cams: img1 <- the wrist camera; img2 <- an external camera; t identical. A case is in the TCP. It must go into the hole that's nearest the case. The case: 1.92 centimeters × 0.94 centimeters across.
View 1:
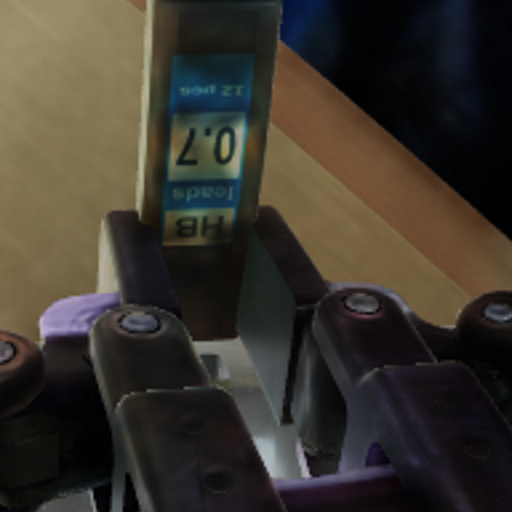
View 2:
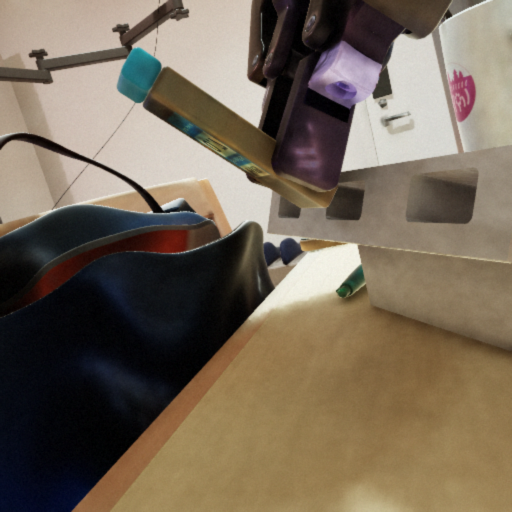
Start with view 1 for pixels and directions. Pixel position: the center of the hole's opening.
[162, 367]

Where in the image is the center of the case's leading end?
[183, 328]

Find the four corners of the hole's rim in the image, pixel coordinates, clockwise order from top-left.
[96, 355], [218, 353], [232, 379], [101, 382]

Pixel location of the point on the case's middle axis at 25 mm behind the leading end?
[195, 215]

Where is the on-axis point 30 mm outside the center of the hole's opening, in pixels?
[170, 208]

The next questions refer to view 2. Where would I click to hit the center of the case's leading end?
[320, 197]

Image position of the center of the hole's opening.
[344, 201]

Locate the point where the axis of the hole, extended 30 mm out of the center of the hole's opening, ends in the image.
[264, 187]

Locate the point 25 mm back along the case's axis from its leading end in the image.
[262, 159]

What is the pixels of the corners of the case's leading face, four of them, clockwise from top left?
[312, 187], [341, 184], [329, 209], [301, 209]

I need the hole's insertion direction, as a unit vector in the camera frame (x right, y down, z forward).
[0.93, 0.10, 0.36]

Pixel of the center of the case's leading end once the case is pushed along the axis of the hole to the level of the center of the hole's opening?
[339, 200]

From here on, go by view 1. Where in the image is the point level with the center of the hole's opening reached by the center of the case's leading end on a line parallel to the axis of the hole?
[181, 367]

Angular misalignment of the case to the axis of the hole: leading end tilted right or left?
left

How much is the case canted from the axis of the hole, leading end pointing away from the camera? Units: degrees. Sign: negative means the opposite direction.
21

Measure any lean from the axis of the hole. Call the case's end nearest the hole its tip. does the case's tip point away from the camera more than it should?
yes

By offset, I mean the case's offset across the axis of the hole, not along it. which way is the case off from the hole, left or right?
right

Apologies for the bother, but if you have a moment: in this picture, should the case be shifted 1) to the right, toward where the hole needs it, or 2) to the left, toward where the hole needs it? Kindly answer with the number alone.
2

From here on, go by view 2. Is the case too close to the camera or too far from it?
Too far

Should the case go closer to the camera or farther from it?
Closer
